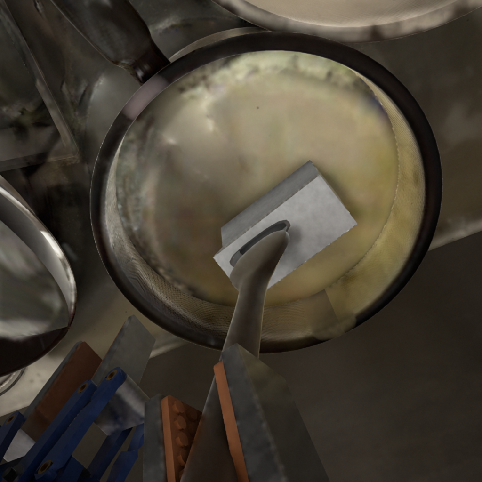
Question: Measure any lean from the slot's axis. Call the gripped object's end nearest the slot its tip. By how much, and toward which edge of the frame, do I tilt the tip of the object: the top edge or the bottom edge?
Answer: 3° toward the bottom edge

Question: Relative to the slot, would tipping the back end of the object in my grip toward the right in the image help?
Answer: No

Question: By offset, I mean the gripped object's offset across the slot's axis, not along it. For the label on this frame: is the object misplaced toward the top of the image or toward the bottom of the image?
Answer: Top

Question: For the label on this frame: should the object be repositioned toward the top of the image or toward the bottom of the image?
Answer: Bottom

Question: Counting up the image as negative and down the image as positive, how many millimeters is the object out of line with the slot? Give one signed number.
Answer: -1.3 mm

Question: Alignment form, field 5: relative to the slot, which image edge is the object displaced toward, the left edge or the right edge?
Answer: Right edge
